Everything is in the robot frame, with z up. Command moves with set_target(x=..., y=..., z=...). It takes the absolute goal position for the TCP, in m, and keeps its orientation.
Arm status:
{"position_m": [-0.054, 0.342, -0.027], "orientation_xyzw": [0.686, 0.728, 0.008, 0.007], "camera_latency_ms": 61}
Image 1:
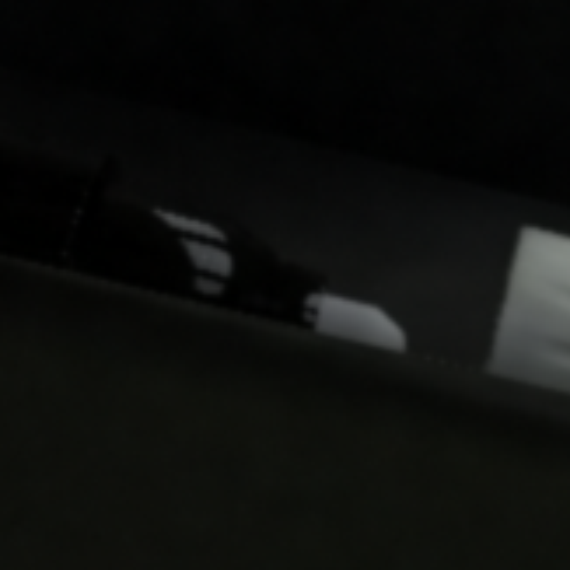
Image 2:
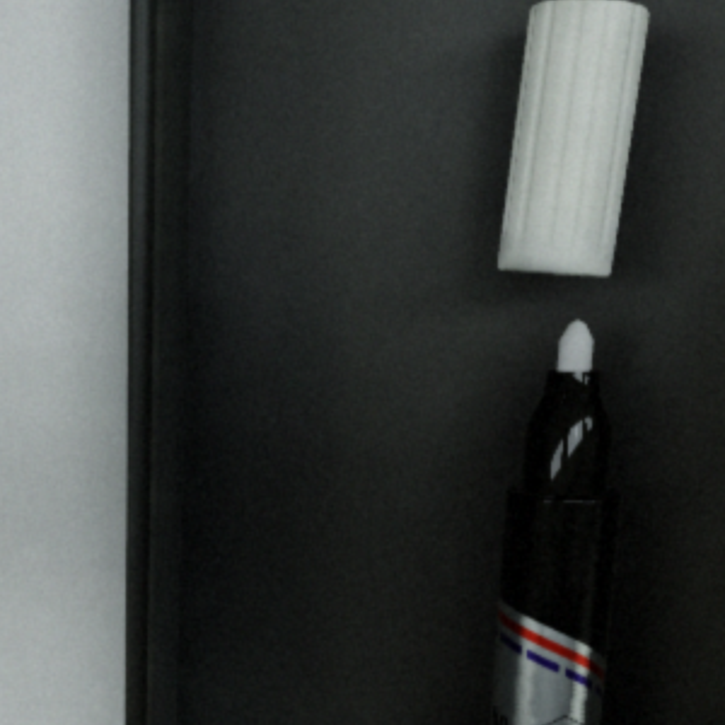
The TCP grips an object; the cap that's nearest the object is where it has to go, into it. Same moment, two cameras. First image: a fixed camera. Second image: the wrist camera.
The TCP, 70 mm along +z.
set_target(x=-0.054, y=0.342, z=0.043)
